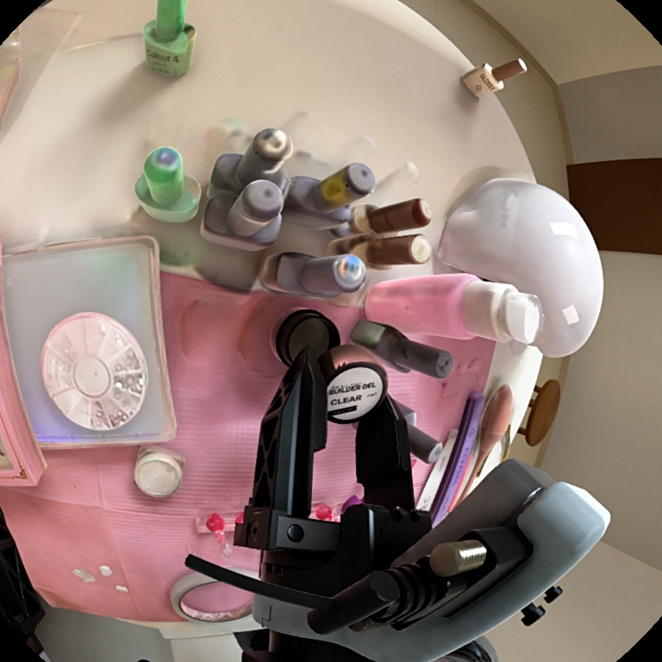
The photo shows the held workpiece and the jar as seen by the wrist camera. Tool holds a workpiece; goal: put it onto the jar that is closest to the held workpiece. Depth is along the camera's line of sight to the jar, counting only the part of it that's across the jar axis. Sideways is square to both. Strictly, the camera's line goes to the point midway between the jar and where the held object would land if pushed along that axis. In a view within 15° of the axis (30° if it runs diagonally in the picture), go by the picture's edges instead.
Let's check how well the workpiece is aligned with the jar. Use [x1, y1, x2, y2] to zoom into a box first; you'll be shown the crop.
[260, 260, 450, 450]
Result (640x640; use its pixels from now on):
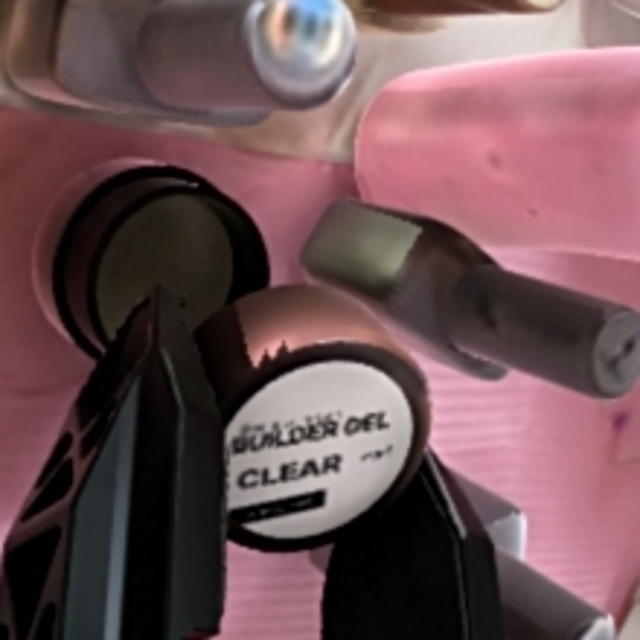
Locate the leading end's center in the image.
[278, 395]
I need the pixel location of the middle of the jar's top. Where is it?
[183, 285]
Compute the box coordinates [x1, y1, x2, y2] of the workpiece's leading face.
[156, 282, 391, 496]
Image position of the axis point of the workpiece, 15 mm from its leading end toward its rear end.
[315, 453]
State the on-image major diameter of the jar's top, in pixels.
202 px
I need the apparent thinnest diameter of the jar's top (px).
180 px
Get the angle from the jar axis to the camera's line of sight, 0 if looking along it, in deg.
27 degrees
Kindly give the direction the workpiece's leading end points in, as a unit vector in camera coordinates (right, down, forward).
[-0.30, -0.40, 0.87]
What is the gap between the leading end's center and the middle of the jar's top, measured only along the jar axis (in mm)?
22.8 mm
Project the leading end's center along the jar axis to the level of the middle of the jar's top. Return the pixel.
[211, 354]
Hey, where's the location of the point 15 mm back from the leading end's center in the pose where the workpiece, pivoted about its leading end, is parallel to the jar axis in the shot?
[332, 428]
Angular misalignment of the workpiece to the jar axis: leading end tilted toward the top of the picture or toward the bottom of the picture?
up
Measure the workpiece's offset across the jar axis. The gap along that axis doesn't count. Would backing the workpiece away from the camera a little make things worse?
Yes
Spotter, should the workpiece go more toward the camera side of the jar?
Yes
